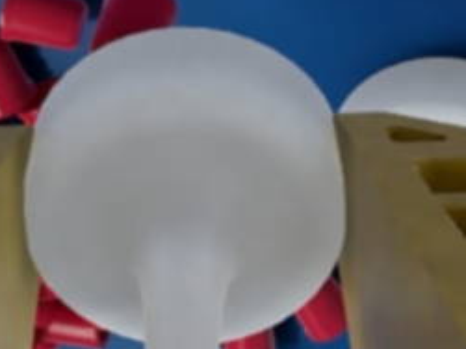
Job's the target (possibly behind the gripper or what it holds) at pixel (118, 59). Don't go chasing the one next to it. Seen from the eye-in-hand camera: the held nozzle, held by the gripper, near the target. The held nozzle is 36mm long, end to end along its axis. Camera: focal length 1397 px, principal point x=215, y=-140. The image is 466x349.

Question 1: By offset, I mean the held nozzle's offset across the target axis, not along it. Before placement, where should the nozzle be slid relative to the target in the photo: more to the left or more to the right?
It should be slid more to the left.
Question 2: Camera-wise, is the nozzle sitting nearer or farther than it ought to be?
farther
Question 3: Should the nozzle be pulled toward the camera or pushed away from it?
pulled
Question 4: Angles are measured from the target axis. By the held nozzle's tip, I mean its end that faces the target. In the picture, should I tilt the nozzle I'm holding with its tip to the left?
No
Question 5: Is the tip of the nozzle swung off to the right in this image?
No.
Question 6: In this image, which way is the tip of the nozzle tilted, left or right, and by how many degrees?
Left, 11 degrees
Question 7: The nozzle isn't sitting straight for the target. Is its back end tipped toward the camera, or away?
Toward
